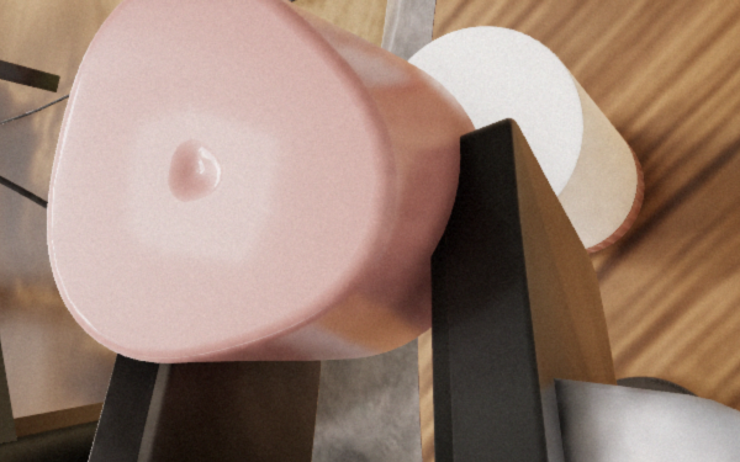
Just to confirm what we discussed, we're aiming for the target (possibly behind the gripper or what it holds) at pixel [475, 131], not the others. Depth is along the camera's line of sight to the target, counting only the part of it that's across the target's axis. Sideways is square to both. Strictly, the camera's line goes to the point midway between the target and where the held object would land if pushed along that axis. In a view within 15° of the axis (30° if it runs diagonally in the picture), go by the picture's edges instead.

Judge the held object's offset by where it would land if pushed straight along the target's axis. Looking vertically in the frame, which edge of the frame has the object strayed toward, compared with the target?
The bottom edge
